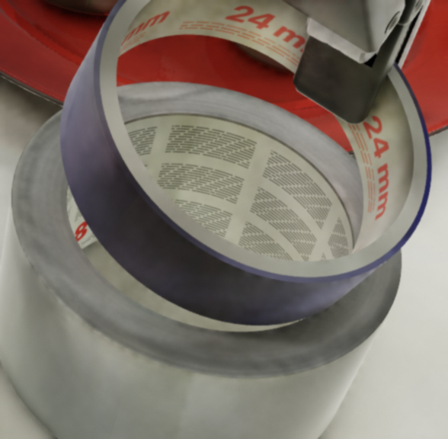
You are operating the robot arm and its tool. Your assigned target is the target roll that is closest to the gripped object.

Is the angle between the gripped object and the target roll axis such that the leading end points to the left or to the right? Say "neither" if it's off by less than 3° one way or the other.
Left
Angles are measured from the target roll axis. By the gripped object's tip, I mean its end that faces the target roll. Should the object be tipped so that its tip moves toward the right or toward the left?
Its tip should move toward the right.
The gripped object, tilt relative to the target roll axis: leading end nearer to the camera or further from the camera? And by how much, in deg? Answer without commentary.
12° further
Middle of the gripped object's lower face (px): (230, 163)
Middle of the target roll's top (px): (215, 213)
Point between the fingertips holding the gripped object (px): (337, 88)
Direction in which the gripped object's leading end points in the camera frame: [-0.45, 0.44, 0.78]
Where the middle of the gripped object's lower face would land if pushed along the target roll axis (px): (214, 210)
